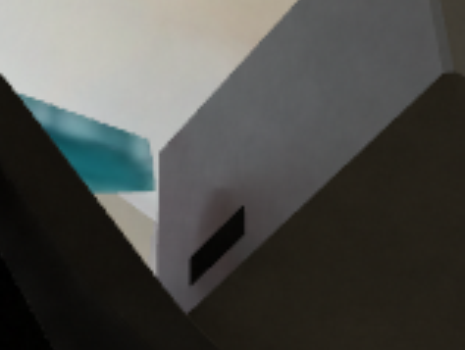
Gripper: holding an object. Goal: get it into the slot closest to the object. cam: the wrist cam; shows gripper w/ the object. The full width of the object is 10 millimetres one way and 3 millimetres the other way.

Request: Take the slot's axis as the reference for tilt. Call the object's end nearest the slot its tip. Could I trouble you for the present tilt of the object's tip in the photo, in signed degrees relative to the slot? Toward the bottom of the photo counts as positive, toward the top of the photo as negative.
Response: -6°
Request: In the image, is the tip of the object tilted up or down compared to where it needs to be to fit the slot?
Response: up
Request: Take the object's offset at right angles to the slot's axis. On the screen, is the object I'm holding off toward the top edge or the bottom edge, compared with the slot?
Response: top
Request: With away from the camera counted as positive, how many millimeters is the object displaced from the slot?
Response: 6.5 mm
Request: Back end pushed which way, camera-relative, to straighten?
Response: Away from the camera.
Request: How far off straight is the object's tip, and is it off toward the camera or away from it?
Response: 7°, away from the camera
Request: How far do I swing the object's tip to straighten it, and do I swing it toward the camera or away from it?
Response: 7°, toward the camera
